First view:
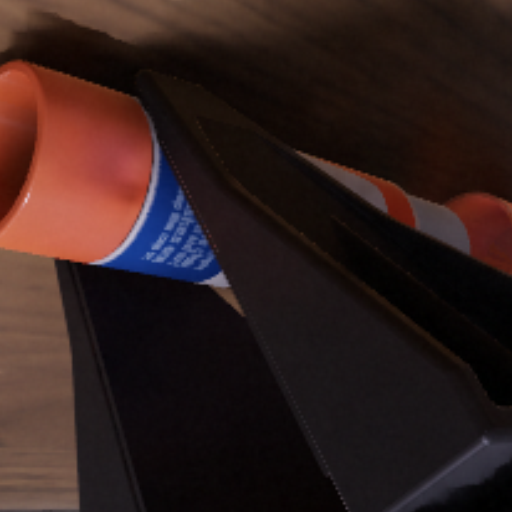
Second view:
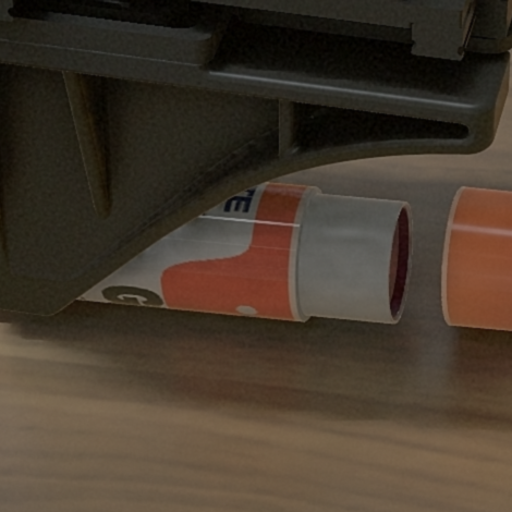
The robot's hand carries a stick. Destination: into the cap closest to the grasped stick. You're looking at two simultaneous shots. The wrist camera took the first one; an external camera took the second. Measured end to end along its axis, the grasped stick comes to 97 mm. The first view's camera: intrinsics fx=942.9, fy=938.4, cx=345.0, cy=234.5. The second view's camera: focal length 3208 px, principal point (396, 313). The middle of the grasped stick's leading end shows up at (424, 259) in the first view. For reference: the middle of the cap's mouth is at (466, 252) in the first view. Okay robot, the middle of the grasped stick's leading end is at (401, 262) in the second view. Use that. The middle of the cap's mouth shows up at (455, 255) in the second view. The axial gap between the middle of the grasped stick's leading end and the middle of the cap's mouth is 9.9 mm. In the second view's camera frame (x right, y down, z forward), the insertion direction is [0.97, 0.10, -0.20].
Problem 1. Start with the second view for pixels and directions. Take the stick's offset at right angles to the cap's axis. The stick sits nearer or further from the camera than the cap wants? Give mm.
Nearer, 4.2 mm.

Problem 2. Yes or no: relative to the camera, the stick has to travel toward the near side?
No

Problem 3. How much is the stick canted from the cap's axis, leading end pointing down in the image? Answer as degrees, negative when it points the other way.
-0.1

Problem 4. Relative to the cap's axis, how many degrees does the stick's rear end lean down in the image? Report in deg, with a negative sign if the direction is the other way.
0.1
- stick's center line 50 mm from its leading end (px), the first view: (246, 214)
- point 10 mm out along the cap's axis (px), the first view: (438, 243)
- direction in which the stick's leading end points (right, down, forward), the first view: [0.68, 0.18, 0.71]
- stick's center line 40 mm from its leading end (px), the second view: (202, 244)
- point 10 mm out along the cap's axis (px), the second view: (405, 251)
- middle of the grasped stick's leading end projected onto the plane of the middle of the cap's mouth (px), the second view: (450, 267)
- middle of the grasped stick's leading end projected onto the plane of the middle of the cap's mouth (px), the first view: (452, 267)
